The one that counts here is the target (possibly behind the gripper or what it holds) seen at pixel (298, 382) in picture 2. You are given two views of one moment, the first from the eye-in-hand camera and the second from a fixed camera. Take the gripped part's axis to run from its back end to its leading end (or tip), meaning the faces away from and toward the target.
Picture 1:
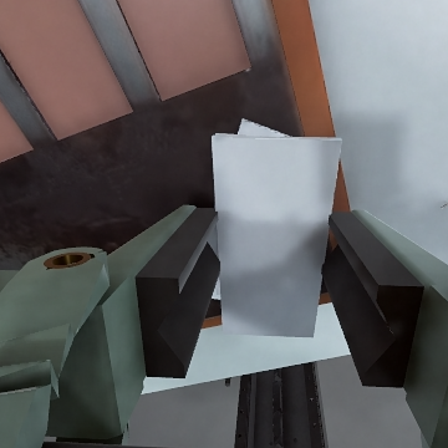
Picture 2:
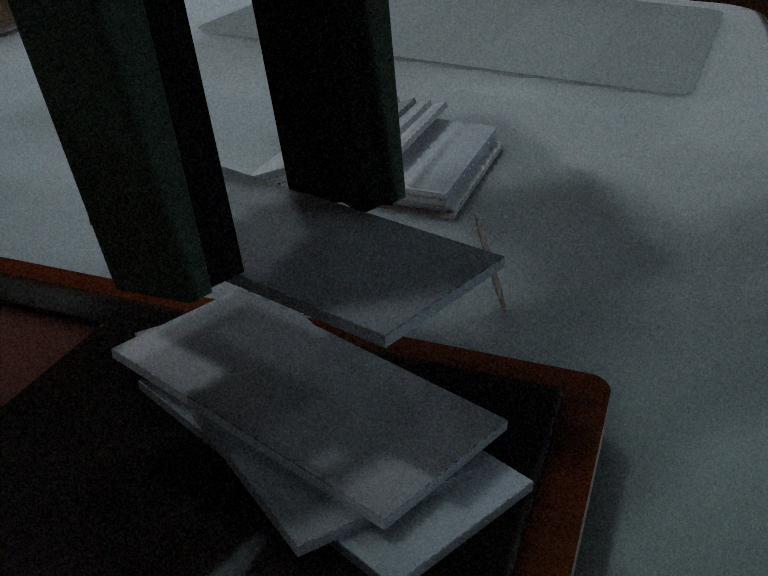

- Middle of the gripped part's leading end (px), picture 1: (271, 251)
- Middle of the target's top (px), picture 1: (258, 229)
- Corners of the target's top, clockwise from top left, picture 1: (213, 133), (315, 140), (290, 301), (215, 295)
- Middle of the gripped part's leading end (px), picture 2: (287, 244)
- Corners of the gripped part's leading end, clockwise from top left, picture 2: (89, 224), (220, 174), (504, 267), (385, 348)
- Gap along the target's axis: 25.8 mm
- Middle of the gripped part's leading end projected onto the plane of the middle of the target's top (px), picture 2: (291, 358)
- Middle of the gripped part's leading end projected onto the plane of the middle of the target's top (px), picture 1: (271, 215)

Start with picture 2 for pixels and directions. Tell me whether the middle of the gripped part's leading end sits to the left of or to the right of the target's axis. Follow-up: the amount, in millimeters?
Left, 1.2 mm

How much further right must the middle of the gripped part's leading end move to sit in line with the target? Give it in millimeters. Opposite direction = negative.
1.2

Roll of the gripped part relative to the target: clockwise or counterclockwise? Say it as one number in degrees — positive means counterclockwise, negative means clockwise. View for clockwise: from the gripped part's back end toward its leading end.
3

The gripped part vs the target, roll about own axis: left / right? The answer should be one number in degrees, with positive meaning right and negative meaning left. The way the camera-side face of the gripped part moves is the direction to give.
3

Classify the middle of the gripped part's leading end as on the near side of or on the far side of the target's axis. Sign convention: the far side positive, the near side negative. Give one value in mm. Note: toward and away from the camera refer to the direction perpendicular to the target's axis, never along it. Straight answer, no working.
8.6

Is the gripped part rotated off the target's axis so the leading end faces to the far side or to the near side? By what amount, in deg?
Near side, 1°

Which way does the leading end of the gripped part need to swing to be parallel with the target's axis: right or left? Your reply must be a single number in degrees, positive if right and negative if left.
-1

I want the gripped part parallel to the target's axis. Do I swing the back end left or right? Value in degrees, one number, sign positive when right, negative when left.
1

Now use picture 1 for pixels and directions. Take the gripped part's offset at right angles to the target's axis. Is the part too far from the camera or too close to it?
Too close to the camera, by 6.9 mm.

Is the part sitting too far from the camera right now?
No

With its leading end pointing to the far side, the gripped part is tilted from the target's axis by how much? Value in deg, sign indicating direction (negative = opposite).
1

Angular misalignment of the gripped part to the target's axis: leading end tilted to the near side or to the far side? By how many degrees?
Far side, 1°
